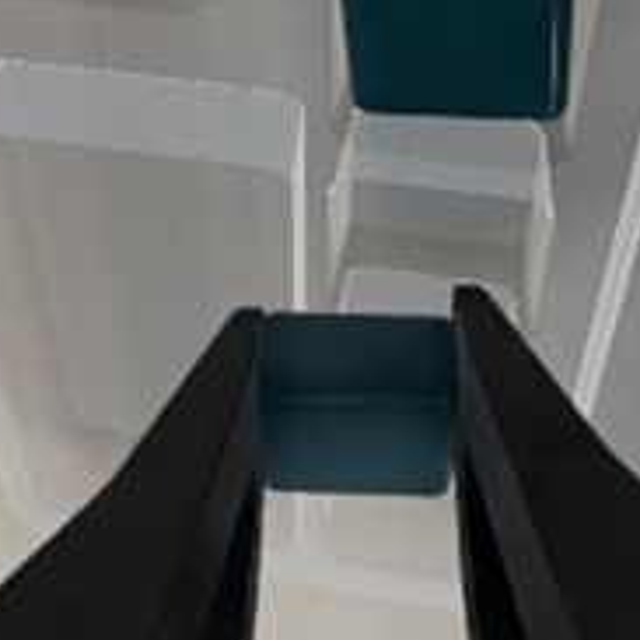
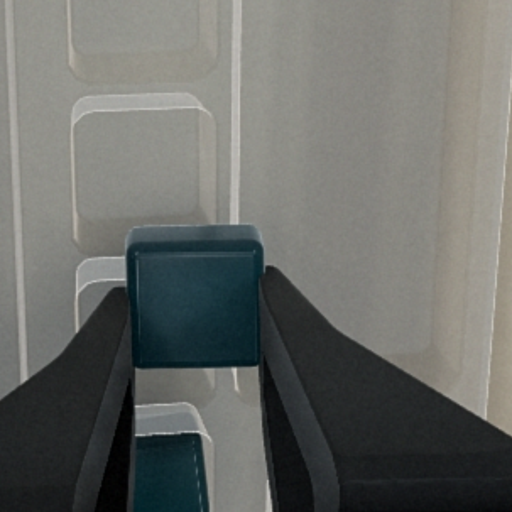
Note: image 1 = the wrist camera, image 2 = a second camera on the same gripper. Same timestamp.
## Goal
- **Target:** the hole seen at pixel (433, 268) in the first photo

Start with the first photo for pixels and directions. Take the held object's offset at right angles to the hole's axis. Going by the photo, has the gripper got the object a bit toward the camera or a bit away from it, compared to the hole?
A bit away from the camera, 12 mm.
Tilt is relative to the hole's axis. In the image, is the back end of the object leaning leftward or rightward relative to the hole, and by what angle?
Rightward, 7°
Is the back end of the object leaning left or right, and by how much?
Right, 7°
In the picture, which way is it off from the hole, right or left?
left
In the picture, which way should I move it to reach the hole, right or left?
right
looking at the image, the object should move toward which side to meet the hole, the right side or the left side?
the right side
